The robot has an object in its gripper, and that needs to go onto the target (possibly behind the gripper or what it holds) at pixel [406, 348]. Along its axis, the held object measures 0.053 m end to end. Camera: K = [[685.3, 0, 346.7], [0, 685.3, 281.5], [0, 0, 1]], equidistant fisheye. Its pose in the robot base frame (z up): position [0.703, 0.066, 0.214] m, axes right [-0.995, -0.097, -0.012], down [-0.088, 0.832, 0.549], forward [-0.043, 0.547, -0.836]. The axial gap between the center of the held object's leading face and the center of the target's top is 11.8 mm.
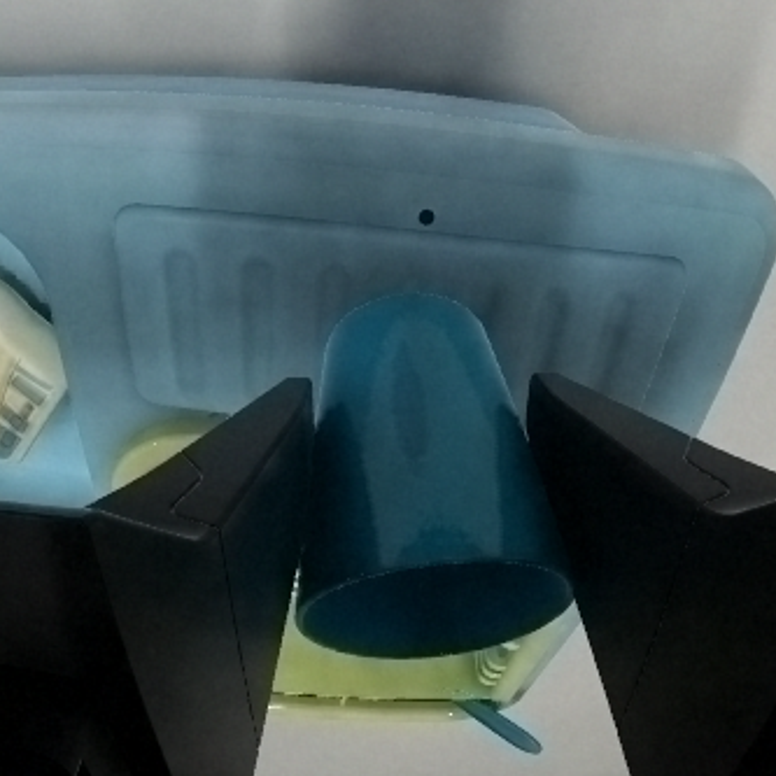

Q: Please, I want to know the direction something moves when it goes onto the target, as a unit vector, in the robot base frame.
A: [0.00, 0.00, -1.00]

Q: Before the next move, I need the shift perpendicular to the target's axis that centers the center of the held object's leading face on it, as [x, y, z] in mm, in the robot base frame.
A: [-2.0, 8.7, 0.0]

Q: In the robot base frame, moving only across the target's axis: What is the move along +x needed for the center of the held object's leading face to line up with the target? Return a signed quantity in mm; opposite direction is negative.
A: -2

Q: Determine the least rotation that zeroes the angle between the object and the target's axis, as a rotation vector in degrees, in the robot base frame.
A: [8, 3, 0]

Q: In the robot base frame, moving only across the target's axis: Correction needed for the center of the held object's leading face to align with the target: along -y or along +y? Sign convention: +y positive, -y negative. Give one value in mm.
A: +9

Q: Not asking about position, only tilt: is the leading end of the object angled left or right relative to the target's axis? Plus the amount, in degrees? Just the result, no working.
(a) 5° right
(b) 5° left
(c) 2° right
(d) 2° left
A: d

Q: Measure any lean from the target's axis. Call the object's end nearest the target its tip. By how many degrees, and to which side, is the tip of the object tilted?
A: 2° to the left

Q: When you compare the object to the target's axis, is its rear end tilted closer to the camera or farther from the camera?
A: farther

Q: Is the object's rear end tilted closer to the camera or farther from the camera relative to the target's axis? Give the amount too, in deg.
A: farther, 8°

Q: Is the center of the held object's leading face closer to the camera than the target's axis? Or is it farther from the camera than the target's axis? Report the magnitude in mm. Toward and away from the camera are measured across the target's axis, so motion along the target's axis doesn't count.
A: closer, 9 mm

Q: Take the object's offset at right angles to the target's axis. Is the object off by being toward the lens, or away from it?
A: Toward the lens, 9 mm.
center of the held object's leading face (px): (406, 350)
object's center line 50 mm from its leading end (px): (435, 599)
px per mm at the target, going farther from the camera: 3.7
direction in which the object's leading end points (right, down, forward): [-0.03, -0.66, 0.75]
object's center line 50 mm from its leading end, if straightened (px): (424, 578)
